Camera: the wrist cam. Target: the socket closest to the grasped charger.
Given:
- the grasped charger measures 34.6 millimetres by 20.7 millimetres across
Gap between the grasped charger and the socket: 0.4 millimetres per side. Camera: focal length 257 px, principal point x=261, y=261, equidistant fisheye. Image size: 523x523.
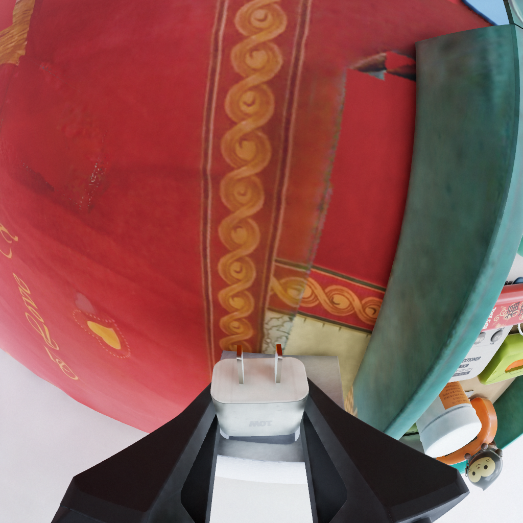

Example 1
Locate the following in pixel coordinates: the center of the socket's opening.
x=260, y=421
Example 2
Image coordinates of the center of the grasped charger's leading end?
x=259, y=416
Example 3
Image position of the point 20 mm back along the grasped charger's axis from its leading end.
x=259, y=393
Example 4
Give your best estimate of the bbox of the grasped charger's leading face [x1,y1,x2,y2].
[220, 397, 299, 437]
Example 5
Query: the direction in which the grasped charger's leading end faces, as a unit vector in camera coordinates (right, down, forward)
[0.00, 0.88, 0.47]
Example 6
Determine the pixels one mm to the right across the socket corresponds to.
2.2
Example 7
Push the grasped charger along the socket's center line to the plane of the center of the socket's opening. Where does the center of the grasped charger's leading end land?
x=259, y=418
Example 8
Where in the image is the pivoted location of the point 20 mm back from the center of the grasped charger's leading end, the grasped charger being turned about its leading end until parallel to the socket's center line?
x=258, y=395
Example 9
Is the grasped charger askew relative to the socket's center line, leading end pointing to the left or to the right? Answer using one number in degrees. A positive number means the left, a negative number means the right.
1
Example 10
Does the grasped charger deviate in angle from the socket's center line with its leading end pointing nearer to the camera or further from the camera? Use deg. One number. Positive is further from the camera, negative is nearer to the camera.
-1
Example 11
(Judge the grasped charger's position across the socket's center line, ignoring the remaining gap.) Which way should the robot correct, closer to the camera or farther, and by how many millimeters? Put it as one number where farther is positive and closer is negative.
-2 mm
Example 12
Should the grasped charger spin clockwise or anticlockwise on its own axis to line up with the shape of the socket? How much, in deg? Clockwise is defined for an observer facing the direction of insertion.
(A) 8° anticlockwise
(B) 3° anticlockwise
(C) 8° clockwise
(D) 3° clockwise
C
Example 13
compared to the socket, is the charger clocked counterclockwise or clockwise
counterclockwise
